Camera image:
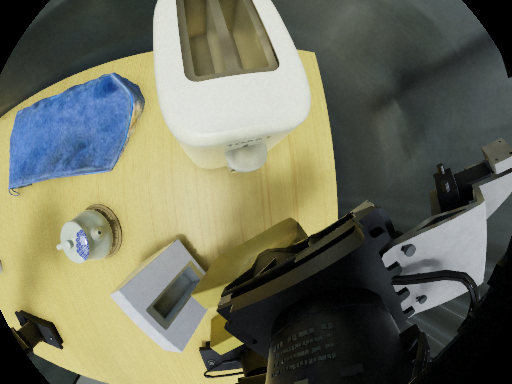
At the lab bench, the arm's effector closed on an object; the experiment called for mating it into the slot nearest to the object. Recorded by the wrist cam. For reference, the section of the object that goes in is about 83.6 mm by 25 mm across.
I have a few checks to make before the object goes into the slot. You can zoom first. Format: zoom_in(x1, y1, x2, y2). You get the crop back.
zoom_in(130, 124, 390, 384)
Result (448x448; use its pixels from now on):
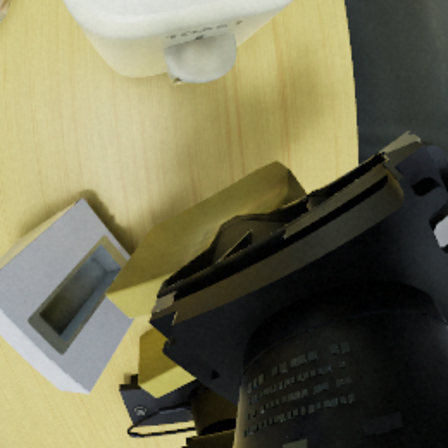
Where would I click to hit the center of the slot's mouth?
(84, 289)
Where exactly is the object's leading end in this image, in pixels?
(139, 270)
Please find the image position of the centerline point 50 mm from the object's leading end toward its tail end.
(186, 250)
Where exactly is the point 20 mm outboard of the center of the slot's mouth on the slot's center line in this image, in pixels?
(99, 284)
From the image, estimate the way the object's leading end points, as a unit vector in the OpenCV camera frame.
[-0.76, 0.52, 0.39]
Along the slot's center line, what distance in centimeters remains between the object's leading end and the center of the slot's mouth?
2.93 cm
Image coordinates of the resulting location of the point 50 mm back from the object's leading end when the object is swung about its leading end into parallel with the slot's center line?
(188, 251)
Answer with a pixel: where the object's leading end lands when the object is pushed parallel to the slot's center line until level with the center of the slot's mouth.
(115, 278)
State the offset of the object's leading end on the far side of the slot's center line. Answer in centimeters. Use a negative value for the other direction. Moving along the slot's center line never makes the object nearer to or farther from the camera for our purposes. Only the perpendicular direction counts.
+3.39
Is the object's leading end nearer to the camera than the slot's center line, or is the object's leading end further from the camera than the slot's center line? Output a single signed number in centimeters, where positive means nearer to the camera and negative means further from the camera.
-3.39
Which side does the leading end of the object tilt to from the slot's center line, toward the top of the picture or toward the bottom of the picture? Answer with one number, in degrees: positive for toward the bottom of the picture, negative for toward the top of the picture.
+1.1
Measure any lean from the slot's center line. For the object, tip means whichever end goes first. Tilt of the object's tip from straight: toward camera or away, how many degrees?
Away, 2.5°
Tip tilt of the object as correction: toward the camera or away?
As correction, the tip should be tilted 2.5° toward the camera.
